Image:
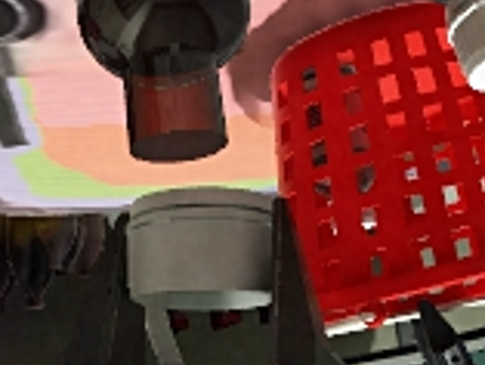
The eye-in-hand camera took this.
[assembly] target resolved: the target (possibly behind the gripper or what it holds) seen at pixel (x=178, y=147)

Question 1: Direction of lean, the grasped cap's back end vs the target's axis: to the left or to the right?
left

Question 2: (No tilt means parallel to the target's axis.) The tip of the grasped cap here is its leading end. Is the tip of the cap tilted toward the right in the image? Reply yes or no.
yes

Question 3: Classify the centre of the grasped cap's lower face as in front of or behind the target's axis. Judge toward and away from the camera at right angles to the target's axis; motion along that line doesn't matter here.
in front

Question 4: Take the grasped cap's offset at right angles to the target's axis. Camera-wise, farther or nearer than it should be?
Nearer

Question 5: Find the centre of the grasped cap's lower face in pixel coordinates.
[205, 206]

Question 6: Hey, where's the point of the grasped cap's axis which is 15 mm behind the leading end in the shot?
[206, 281]

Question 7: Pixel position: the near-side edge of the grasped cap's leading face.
[204, 184]

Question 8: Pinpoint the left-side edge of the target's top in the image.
[128, 153]

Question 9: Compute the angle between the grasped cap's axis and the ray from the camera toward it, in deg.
74°

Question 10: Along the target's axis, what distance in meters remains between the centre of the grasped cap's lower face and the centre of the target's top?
0.0167 m

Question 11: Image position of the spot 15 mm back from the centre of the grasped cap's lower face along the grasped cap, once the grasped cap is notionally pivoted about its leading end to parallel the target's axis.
[215, 281]

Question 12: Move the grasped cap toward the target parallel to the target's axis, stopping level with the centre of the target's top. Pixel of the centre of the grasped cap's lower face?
[195, 127]
